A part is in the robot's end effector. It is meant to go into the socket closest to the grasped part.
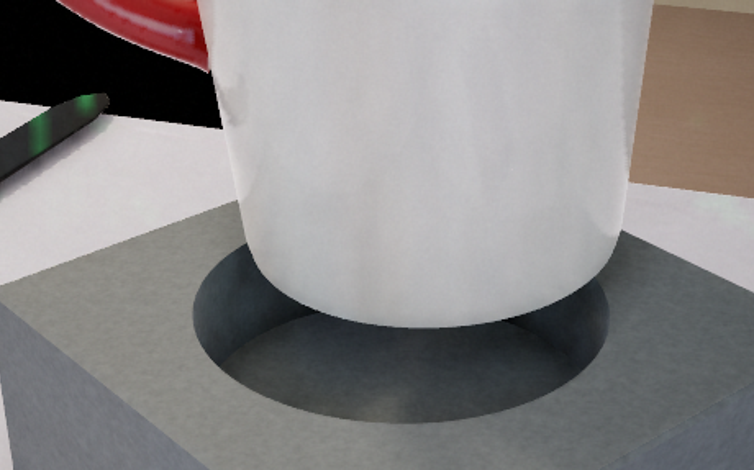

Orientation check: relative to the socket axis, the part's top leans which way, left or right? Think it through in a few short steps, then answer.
Bottom at (432, 232)
30 mm back along its center line: (427, 77)
If it were straight, that would be at (436, 76)
The difference has a component of 8.6 px left
At about 5.91 px/mm, that's 8.6 / 5.91 = 1.5 mm
Its top leans asin(1.5 / 30) = 3° that way, so its bottom points right
Answer: Left
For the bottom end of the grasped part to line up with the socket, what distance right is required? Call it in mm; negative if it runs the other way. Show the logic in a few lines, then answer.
Bottom at (432, 232), socket at (400, 304)
Gap along the axis ≈ 3.6 mm
Pushed straight in, it lands at (432, 250)
Its miss has a component of 30.9 px right
Scale that way ≈ 5.7 px/mm
Offset = 30.9 / 5.7 = 5.4 mm
Answer: -5.4
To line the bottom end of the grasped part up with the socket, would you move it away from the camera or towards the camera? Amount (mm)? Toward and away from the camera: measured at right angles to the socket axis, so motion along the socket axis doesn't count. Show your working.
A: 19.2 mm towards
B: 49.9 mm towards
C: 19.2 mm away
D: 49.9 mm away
Bottom at (432, 232), socket at (400, 304)
Gap along the axis ≈ 3.6 mm
Pushed straight in, it lands at (432, 250)
Its miss has a component of 54.2 px away from the camera
Scale that way ≈ 2.82 px/mm
Offset = 54.2 / 2.82 = 19.2 mm
Answer: A
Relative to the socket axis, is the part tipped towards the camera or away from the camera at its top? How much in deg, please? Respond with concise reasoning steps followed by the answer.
If it were straight, the part would be seen about 62° from end-on
It's seen about 61° from end-on
Its top leans 62 - 61 = 1° towards the camera, so its bottom points away from the camera
Answer: 1 deg towards
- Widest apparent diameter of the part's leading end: 367 px
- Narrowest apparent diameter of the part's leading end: 179 px
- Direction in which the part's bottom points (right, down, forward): [0.06, 0.84, 0.53]
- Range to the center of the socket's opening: 26.3 cm
